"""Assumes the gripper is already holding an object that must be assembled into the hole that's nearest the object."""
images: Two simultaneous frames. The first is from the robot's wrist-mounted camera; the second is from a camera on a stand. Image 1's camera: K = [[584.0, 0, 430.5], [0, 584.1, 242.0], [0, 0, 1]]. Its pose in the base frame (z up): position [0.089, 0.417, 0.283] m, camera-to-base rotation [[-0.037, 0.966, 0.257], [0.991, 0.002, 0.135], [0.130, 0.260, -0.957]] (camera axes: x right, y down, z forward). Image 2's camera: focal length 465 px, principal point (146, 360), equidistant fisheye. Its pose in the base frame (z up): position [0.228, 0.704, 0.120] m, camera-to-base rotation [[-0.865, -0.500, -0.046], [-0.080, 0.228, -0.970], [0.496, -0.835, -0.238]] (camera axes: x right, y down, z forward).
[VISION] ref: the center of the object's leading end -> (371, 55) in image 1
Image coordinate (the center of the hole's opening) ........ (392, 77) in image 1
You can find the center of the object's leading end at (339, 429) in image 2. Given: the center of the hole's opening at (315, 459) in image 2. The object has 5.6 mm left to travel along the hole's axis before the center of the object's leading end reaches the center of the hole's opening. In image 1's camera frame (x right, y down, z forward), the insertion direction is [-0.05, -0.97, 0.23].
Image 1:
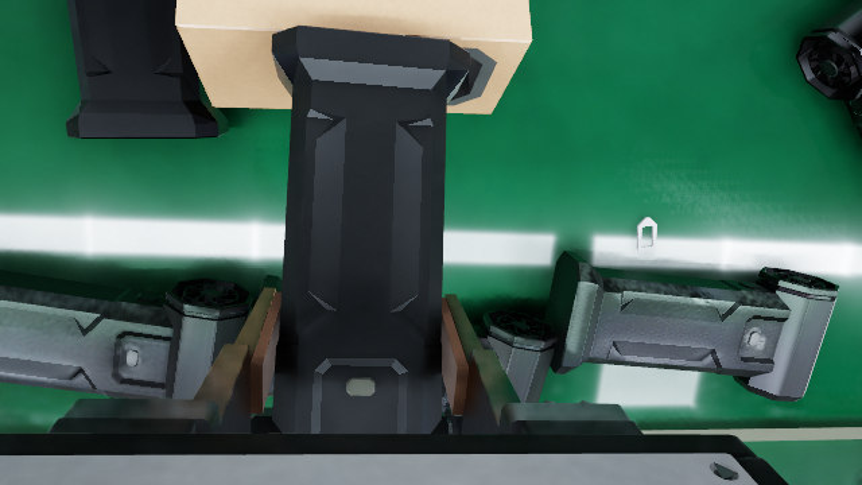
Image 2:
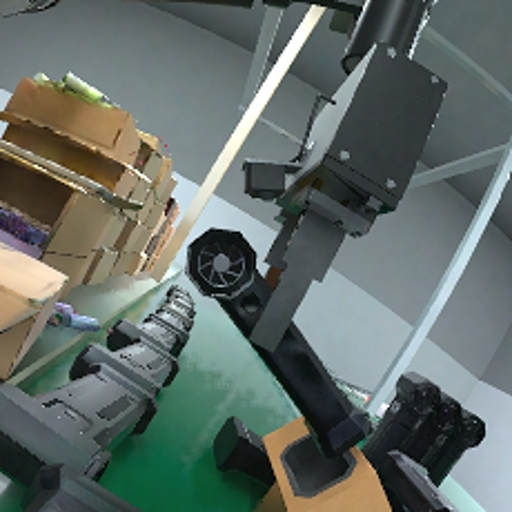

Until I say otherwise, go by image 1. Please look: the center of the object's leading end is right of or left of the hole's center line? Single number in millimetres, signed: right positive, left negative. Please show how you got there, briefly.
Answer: Leading end at (371, 55), hole at (392, 77)
Gap along the axis ≈ 5.6 mm
Pushed straight in, it lands at (371, 40)
Its miss has a component of 19.9 px left
Scale that way ≈ 2.8 px/mm
Offset = 19.9 / 2.8 = 7.1 mm
Final answer: -7.1

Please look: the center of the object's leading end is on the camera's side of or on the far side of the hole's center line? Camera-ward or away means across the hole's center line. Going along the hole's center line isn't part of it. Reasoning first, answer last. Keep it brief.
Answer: Image 1: leading end at (371, 55), hole at (392, 77)
Image 2: leading end at (339, 429), hole at (315, 459)
Let g be the gap along the axis, d the offset away from image 1's camera, and s the offset to the right in image 1
s ≈ -7.1 mm
In image 1 it looks -7.0 mm out along the axis: 0.87 g + 0.49 d + 0.01 s = -7.0
In image 2 it looks 23.5 mm across the axis (right is positive): -0.99 d + 0.1 s = 23.5
Solving: g = 5.8 mm, d = -24.5 mm
Final answer: Camera's side

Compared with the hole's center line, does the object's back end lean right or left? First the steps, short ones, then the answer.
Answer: Leading end at (371, 55)
50 mm back along its center line: (365, 202)
If it were straight, that would be at (375, 198)
The difference has a component of 10.1 px left
At about 3.13 px/mm, that's 10.1 / 3.13 = 3.2 mm
Its back end leans asin(3.2 / 50) = 4° that way, so its leading end points right
Final answer: Left

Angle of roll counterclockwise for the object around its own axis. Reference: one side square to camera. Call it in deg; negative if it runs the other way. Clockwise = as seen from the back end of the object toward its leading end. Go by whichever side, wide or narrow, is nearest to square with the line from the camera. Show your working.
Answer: Across its leading end, its midline runs from (275, 47) to (462, 64)
Square to the camera, that would run from (276, 48) to (463, 62)
So it's rolled about 2° clockwise
Final answer: -2

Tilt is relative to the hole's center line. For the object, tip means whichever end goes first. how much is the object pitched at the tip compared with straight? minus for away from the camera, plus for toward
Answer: +7°

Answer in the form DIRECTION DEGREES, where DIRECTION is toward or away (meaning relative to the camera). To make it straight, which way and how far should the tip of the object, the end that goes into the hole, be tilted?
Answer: away 7
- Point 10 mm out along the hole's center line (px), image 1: (393, 101)
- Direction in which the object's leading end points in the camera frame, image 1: [0.03, -0.99, 0.11]
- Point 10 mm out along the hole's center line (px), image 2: (309, 447)
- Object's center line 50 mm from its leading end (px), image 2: (299, 372)
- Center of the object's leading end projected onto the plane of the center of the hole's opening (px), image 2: (342, 436)

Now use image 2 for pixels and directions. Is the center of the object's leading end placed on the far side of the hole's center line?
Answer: Yes

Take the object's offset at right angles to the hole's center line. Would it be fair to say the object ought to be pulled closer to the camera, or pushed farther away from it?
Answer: pulled
